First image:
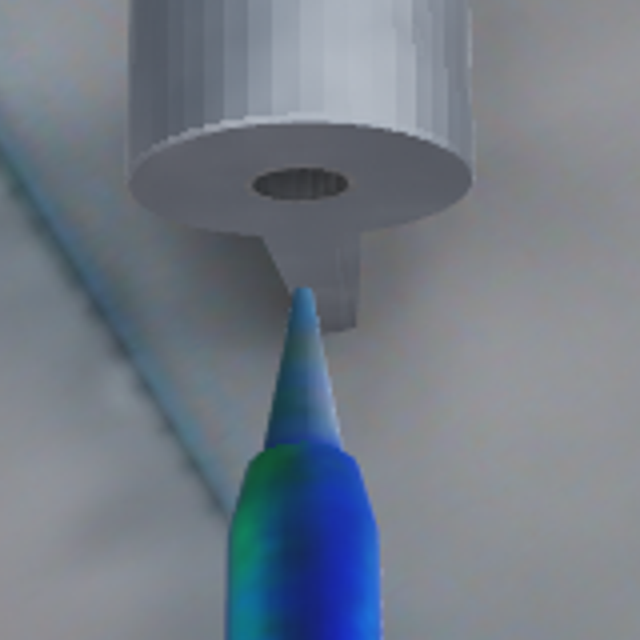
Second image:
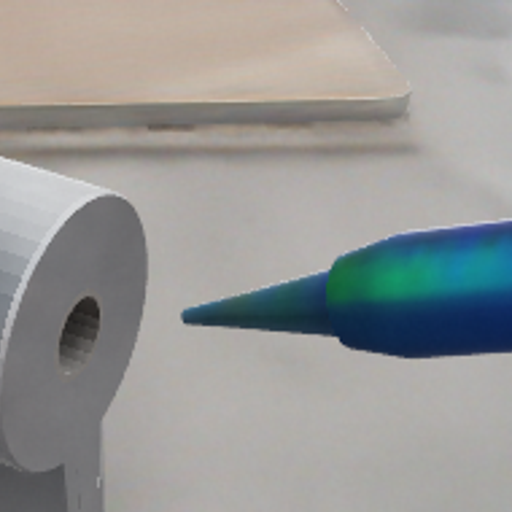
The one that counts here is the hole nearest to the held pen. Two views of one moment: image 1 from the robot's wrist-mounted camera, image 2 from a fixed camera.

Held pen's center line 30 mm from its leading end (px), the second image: [464, 290]
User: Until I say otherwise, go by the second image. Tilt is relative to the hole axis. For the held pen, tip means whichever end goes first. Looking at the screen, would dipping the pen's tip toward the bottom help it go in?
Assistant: No
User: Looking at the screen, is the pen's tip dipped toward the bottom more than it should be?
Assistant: Yes
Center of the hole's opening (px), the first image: [300, 184]
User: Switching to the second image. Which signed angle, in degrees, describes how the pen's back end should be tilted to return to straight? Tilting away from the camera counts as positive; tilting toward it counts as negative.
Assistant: +16.1°
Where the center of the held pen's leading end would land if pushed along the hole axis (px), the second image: [79, 282]
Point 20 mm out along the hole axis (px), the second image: [252, 393]
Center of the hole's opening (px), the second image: [79, 335]
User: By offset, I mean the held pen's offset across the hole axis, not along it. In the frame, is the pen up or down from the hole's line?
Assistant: It's up from the line in the frame.
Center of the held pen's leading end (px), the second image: [185, 316]
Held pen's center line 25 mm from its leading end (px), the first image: [303, 546]
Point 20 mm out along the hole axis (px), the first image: [303, 399]
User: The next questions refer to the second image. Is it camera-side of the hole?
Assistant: Yes.
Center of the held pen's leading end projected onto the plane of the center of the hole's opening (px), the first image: [301, 158]
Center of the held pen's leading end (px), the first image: [302, 292]
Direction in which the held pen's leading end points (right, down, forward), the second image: [-0.85, 0.02, 0.53]
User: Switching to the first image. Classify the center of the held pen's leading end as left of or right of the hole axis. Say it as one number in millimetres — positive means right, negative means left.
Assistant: 0.1
